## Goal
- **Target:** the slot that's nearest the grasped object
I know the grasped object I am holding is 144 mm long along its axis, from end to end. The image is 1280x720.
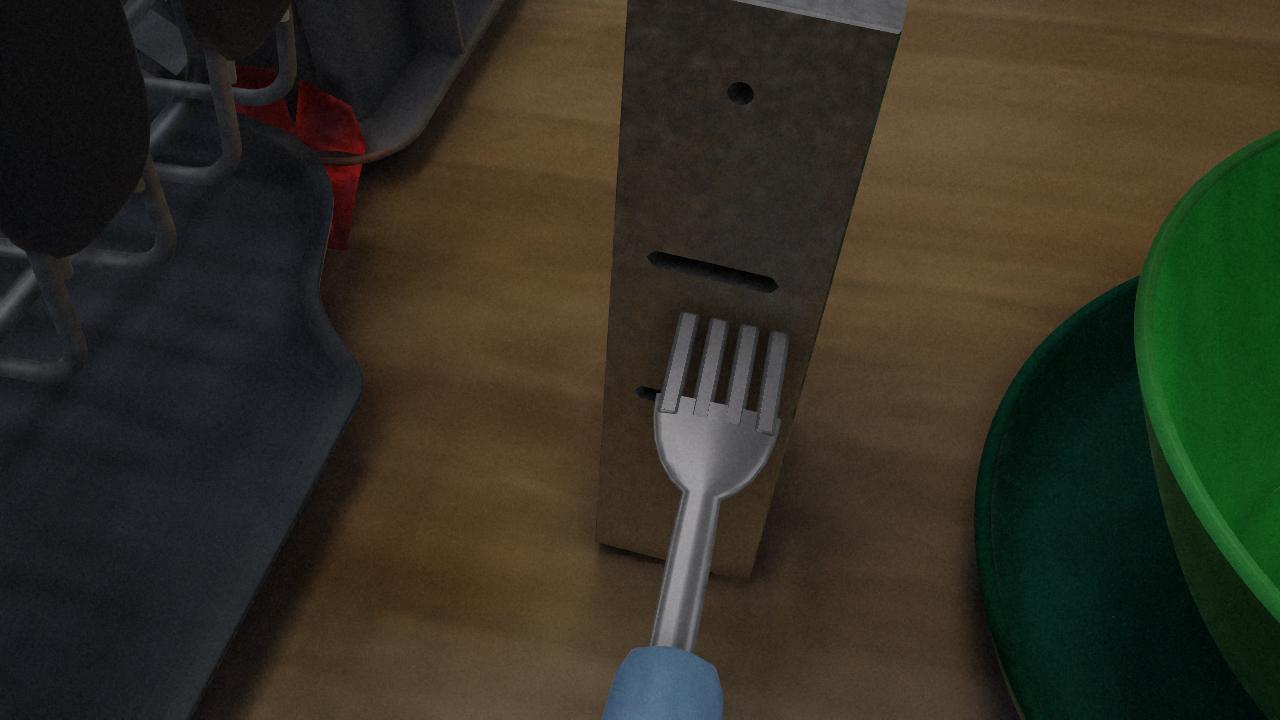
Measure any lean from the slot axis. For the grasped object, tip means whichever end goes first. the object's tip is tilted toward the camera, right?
yes

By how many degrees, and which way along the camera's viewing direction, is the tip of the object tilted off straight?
2° toward the camera

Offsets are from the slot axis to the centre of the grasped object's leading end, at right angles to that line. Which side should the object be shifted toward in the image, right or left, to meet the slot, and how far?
Left, 5.7 mm

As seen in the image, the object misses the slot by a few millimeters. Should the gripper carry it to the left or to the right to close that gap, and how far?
To the left, 5.7 mm

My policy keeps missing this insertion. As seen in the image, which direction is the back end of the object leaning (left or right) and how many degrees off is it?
Right, 4 degrees

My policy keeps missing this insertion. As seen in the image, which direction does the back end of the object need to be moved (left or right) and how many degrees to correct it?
Left, 4 degrees

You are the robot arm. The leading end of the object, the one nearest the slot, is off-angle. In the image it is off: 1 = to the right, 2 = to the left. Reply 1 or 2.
2

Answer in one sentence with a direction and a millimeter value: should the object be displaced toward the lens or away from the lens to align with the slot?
It should be displaced 8.2 mm toward the lens.

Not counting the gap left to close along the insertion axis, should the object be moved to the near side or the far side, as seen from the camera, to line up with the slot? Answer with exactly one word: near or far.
near
